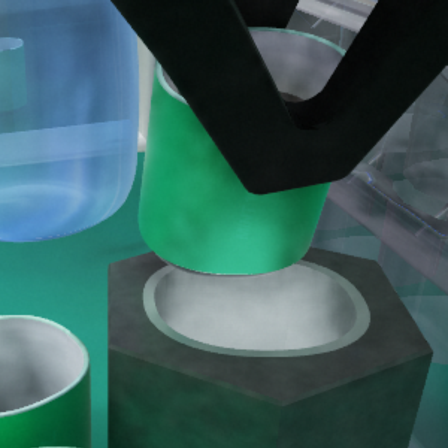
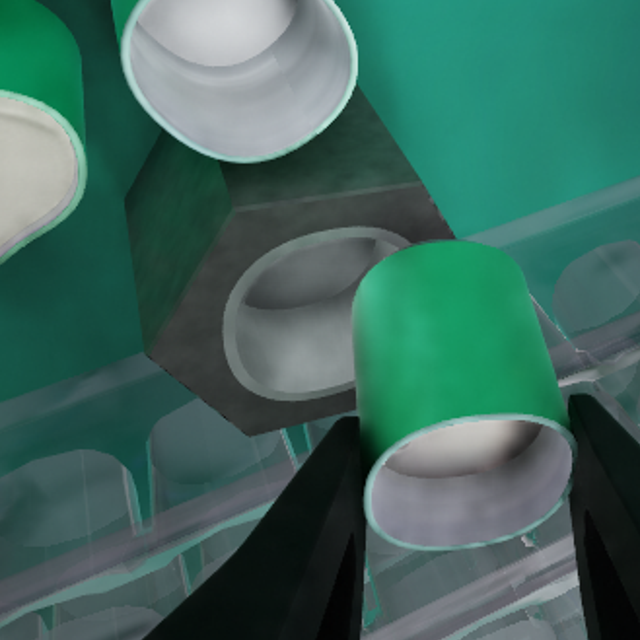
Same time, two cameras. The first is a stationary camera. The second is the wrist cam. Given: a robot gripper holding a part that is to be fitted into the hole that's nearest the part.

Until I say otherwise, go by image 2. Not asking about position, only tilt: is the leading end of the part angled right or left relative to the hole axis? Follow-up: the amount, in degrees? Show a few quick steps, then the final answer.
Leading end at (436, 293)
30 mm back along its center line: (466, 451)
If it were straight, that would be at (517, 434)
The difference has a component of 53.8 px left
At about 7.41 px/mm, that's 53.8 / 7.41 = 7.3 mm
Its back end leans asin(7.3 / 30) = 14° that way, so its leading end points right
Answer: 14° right
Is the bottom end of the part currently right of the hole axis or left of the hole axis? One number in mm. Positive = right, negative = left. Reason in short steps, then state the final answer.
Leading end at (436, 293), hole at (330, 318)
Gap along the axis ≈ 2.9 mm
Pushed straight in, it lands at (429, 282)
Its miss has a component of 105.1 px right
Scale that way ≈ 6.16 px/mm
Offset = 105.1 / 6.16 = 17.1 mm
Answer: 17.1
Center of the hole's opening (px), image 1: (251, 300)
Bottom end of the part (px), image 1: (218, 240)
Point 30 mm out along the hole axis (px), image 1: (269, 131)
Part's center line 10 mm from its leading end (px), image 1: (227, 198)
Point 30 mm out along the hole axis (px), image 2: (391, 468)
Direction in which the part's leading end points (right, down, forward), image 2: [-0.17, -0.61, 0.77]
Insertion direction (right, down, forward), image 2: [-0.40, -0.54, 0.74]
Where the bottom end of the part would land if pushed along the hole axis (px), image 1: (217, 253)
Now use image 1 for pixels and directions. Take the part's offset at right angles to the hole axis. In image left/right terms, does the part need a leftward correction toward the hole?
No
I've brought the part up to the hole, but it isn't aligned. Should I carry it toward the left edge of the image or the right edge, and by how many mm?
The right edge, 6.5 mm
